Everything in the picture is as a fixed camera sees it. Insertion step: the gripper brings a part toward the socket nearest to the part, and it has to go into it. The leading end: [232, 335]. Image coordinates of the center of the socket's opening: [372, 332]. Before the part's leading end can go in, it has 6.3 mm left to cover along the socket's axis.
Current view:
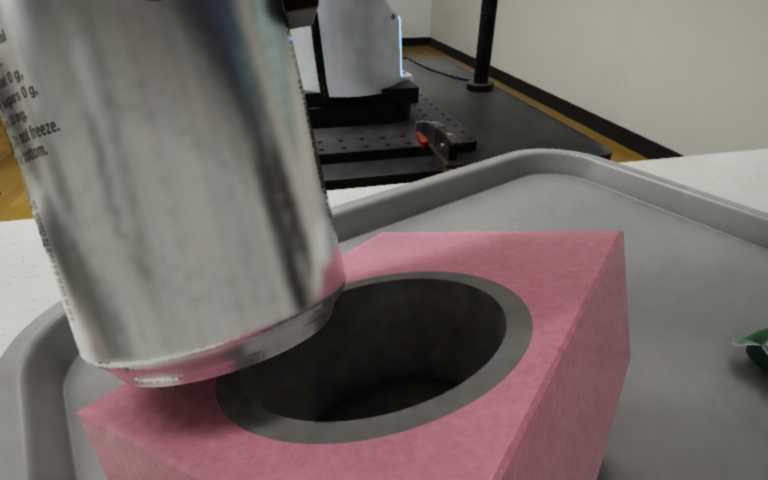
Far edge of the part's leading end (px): [237, 309]
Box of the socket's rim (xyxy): [240, 278, 506, 421]
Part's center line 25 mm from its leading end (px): [203, 231]
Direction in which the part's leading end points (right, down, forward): [0.21, 0.97, 0.16]
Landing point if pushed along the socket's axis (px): [240, 359]

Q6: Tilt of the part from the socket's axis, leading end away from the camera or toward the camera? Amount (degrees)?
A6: 7 degrees toward

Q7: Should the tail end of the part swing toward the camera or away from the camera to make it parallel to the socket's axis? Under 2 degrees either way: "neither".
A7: Toward
